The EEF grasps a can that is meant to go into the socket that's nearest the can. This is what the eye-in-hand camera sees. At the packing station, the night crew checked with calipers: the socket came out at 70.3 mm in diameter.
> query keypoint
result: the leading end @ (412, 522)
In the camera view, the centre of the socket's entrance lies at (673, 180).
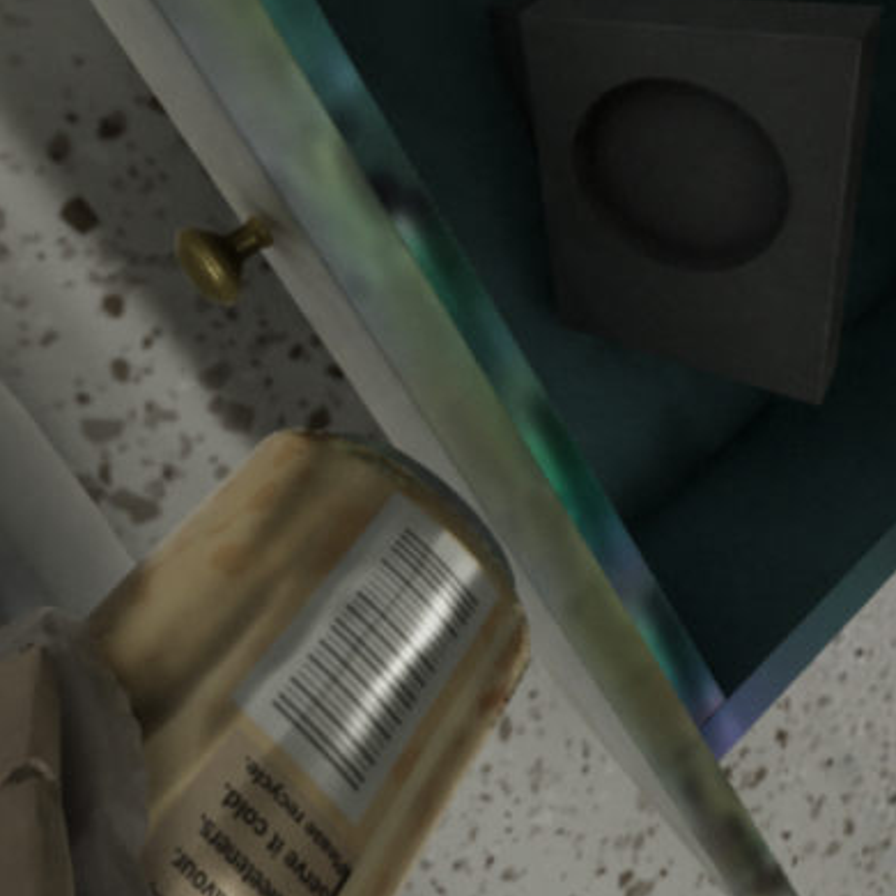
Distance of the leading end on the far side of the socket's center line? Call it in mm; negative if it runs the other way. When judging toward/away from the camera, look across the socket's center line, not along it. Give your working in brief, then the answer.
Leading end at (412, 522), socket at (673, 180)
Gap along the axis ≈ 139.8 mm
Pushed straight in, it lands at (677, 170)
Its miss has a component of 10.9 px closer to the camera
Scale that way ≈ 2.56 px/mm
Offset = 10.9 / 2.56 = 4.3 mm
So: -4.3
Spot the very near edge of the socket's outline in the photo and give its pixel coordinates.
(733, 101)
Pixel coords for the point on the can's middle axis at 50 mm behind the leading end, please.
(229, 760)
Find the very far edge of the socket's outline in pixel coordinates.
(624, 245)
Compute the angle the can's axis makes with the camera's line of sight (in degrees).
68°
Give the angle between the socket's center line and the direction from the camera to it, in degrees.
39°
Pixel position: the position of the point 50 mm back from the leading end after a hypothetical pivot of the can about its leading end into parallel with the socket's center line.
(231, 762)
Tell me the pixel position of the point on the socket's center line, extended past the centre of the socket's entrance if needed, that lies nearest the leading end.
(410, 531)
